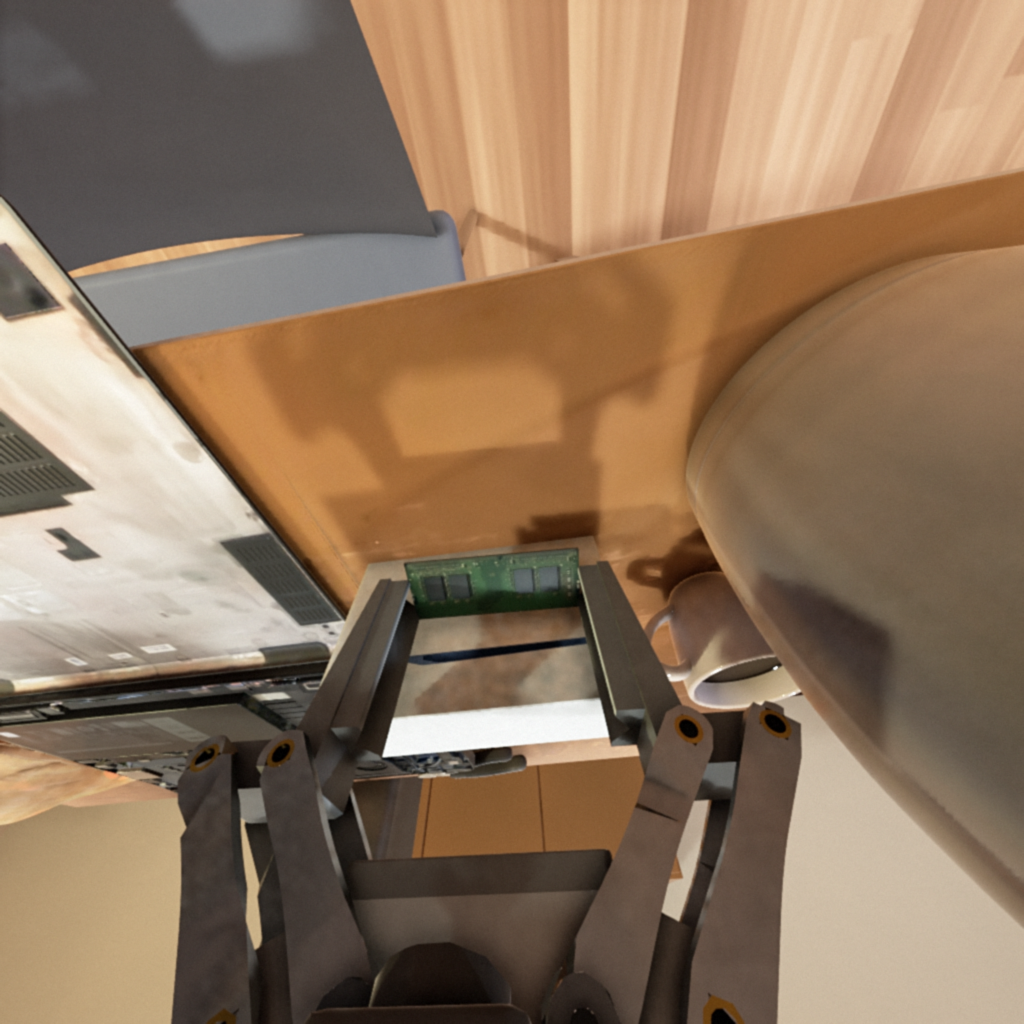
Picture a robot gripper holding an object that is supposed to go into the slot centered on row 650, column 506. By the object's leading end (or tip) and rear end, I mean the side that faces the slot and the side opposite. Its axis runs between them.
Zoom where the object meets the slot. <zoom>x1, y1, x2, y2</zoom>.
<zoom>340, 450, 670, 780</zoom>
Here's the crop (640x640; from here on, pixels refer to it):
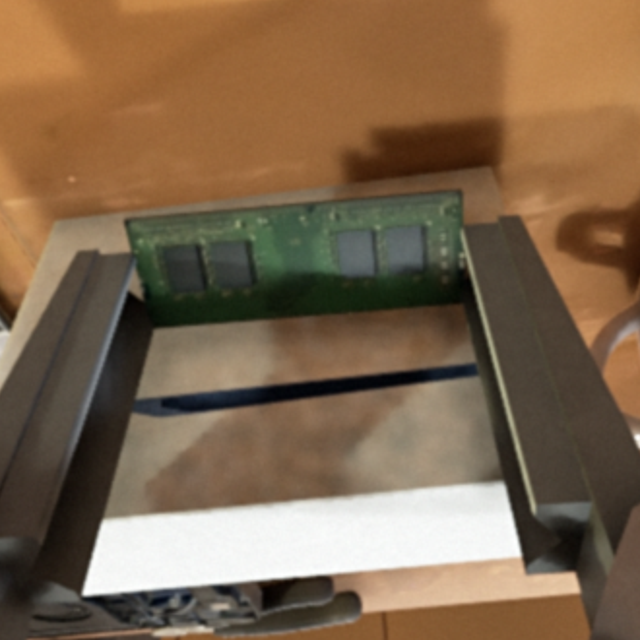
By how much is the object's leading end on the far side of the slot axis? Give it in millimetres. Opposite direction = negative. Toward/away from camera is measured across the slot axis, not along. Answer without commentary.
12
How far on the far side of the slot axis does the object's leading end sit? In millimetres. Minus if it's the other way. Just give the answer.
12
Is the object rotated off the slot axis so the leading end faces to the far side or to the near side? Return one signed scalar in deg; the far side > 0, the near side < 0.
-16
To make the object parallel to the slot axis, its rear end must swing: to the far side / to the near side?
near side
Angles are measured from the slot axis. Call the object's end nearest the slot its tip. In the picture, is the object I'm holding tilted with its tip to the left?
Yes
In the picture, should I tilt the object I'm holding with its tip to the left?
No
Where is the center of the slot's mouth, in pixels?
(322, 389)
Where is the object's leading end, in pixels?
(307, 315)
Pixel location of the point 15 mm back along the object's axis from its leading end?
(299, 259)
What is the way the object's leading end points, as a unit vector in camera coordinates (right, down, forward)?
[0.10, 0.92, 0.38]
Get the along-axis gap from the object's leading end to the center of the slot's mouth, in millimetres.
11 mm
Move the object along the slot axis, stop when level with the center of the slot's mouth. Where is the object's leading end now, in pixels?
(314, 341)
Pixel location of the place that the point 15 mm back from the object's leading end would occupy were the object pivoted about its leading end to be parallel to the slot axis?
(295, 274)
